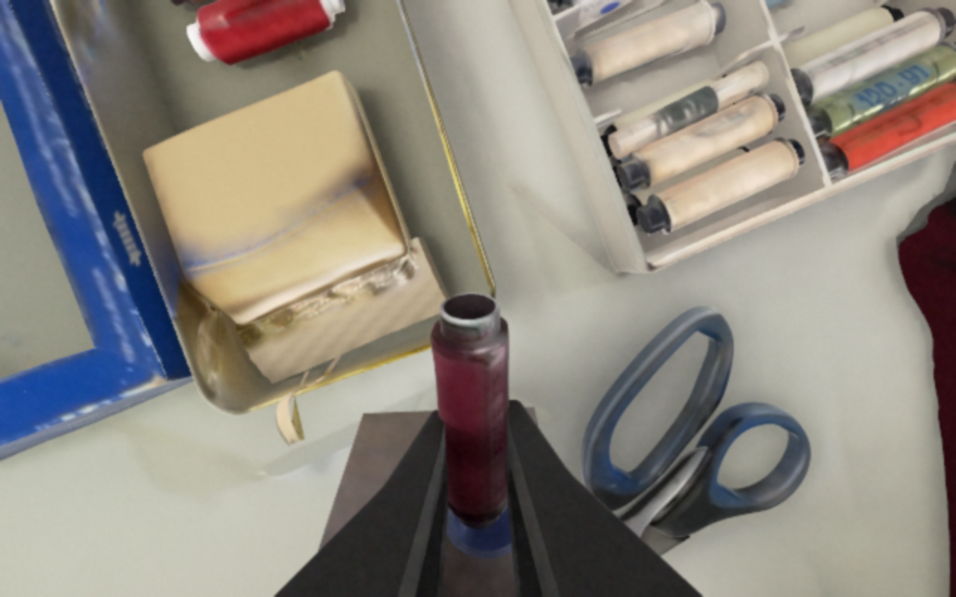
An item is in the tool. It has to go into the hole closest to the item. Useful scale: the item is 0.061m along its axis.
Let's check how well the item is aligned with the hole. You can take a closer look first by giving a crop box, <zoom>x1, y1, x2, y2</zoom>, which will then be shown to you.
<zoom>340, 290, 630, 580</zoom>
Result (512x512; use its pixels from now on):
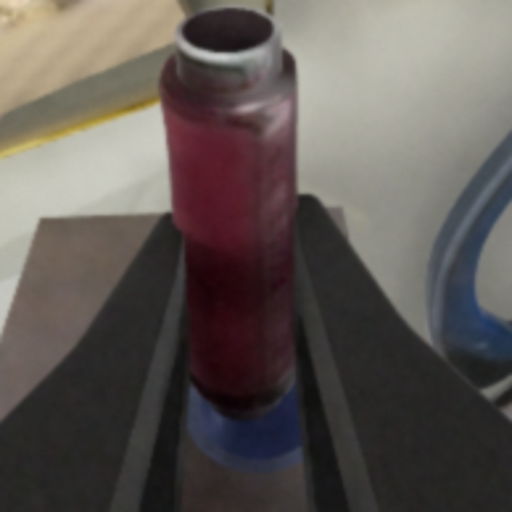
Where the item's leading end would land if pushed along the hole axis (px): (244, 391)
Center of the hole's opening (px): (259, 405)

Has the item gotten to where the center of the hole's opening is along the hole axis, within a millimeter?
Yes

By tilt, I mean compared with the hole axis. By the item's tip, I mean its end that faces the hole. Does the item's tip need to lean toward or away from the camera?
It needs to lean toward the camera.

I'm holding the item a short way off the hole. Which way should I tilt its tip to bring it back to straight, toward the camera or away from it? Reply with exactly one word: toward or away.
toward

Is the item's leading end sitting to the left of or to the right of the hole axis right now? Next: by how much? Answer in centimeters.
0.21 cm left

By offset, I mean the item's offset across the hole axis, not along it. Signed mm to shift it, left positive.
-2.1 mm
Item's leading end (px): (244, 386)
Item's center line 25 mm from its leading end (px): (238, 261)

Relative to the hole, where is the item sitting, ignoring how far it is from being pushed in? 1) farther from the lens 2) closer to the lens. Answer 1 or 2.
1

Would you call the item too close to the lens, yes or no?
No
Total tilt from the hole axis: 4°
